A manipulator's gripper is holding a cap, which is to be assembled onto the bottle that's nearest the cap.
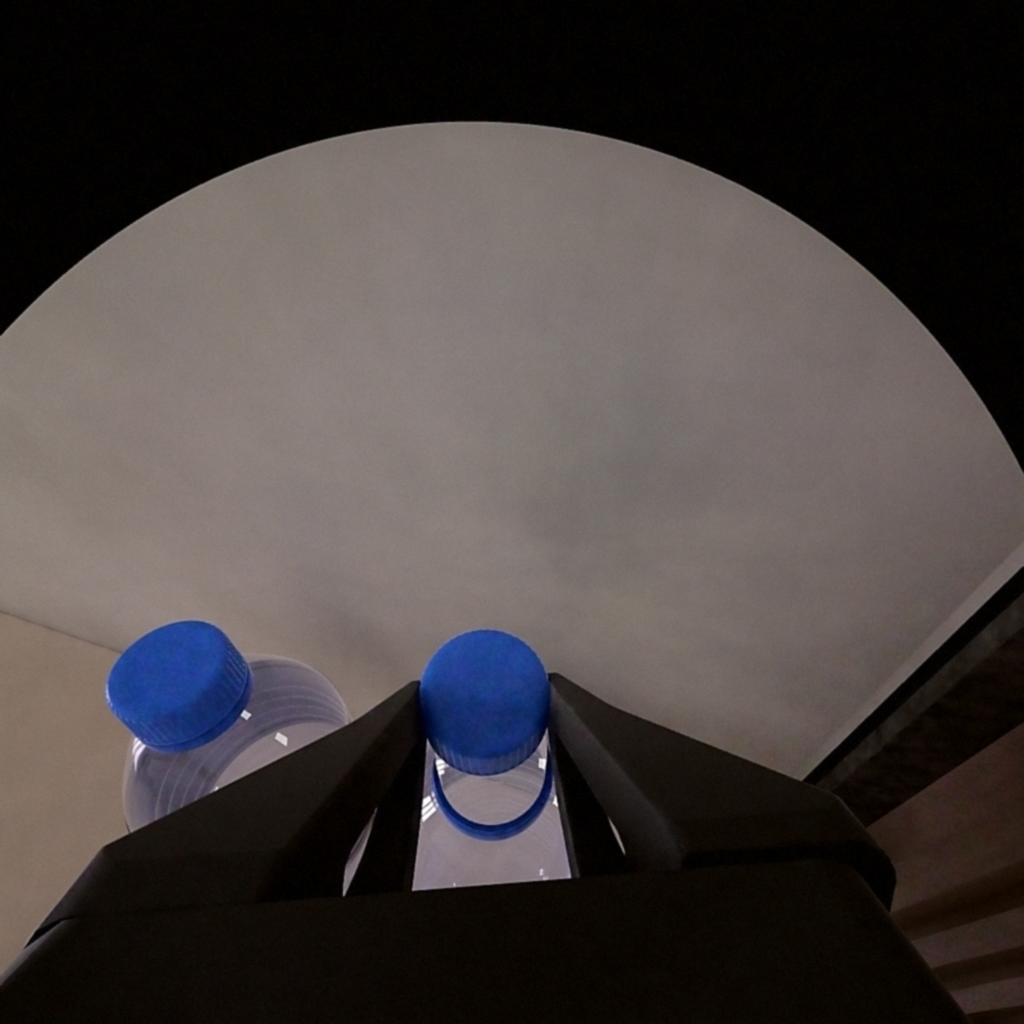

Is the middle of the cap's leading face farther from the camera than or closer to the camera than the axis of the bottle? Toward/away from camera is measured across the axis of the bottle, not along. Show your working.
Lower end at x=486, y=707, bottle at x=491, y=747
Gap along the axis ≈ 4.2 mm
Pushed straight on, it lands at x=486, y=715
Its miss has a component of 32.0 px farther from the camera
Scale that way ≈ 4.21 px/mm
Offset = 32.0 / 4.21 = 7.6 mm
So: Farther
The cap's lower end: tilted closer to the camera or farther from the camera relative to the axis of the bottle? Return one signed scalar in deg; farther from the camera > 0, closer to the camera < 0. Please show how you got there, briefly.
Lower end at x=486, y=707
10 mm back along its center line: x=484, y=692
If it were straight, that would be at x=484, y=686
The difference has a component of 5.3 px closer to the camera
At about 4.22 px/mm, that's 5.3 / 4.22 = 1.3 mm
Its back end leans asin(1.3 / 10) = 7° that way, so its lower end points farther from the camera
So: 7
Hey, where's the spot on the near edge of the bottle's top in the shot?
x=495, y=809
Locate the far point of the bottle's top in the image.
x=487, y=694
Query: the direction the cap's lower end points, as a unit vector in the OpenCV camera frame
[-0.01, 0.63, 0.77]
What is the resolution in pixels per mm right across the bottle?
4.4
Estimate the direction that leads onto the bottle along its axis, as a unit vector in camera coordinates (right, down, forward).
[0.00, 0.73, 0.69]
